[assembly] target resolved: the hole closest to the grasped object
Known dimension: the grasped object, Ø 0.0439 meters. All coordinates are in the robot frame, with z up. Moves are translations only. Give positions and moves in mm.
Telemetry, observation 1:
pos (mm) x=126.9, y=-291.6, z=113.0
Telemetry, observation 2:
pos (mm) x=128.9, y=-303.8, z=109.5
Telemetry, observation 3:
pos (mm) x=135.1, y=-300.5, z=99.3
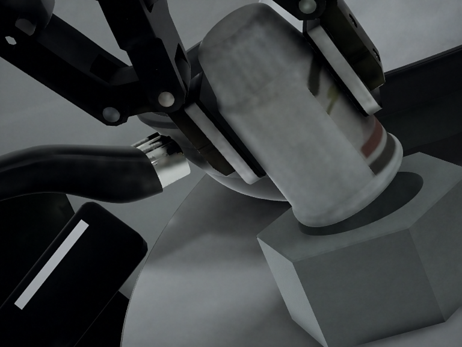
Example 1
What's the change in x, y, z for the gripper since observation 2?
x=6.2, y=3.3, z=-10.2
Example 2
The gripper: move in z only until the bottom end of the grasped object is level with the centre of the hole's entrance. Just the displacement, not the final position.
x=0.0, y=0.0, z=-7.5
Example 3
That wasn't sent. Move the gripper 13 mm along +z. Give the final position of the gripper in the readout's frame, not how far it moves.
x=135.1, y=-300.5, z=112.3
